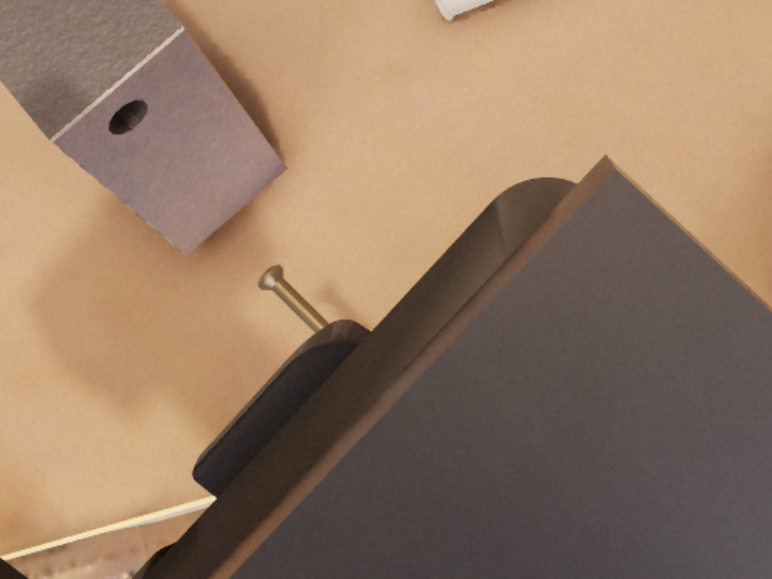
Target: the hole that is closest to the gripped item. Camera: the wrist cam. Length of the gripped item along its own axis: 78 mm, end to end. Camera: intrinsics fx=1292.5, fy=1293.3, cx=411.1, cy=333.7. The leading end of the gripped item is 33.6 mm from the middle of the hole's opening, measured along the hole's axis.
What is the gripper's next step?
Tilt the gripped item's tail end 5° to the left and 9° nearer to the camera, pivoting on its leading end. Move the gripped item 0.22 cm nearer to the camera. Then push it straight in.

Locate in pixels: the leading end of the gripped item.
(266, 273)

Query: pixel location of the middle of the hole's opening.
(128, 117)

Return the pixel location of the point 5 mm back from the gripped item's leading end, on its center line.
(290, 296)

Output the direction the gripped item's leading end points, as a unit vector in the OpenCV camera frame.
[-0.71, -0.70, 0.10]

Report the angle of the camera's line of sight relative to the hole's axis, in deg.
60

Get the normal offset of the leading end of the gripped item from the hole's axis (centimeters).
0.23
